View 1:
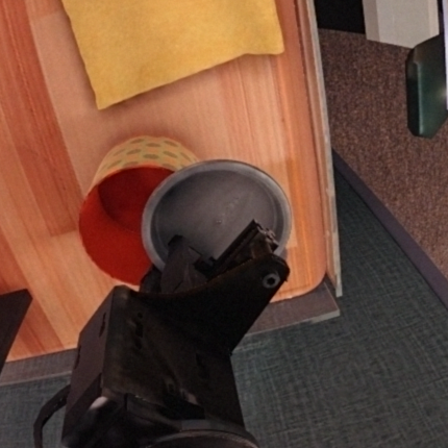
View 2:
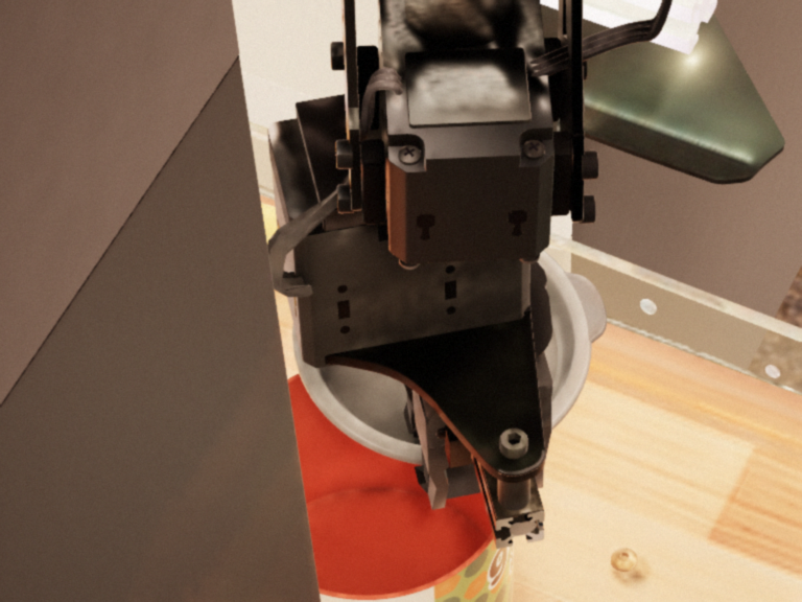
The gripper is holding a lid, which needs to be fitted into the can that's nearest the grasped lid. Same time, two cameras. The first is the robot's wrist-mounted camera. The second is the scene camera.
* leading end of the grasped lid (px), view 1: [216, 222]
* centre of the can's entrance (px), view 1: [145, 230]
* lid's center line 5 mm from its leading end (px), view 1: [217, 229]
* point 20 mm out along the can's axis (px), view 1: [143, 252]
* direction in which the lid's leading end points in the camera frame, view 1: [-0.21, -0.59, 0.78]
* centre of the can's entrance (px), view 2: [368, 474]
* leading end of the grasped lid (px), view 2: [440, 350]
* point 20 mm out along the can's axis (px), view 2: [366, 422]
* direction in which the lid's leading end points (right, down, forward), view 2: [-0.06, 0.56, 0.83]
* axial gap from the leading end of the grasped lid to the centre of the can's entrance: 0.006 m
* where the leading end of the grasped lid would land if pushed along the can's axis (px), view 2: [440, 367]
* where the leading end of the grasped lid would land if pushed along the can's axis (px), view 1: [215, 216]
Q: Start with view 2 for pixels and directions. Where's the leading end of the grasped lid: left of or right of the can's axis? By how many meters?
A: right, 0.017 m
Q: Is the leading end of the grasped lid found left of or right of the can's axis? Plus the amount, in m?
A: right, 0.017 m
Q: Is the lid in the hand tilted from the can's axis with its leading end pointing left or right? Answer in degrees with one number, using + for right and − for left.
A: -4
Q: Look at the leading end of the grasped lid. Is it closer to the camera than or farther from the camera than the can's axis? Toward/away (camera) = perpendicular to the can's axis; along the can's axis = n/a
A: farther
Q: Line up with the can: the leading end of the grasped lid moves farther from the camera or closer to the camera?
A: closer
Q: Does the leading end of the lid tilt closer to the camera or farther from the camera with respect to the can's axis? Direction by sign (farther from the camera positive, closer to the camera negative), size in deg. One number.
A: 3
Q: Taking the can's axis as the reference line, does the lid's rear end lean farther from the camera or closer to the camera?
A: closer
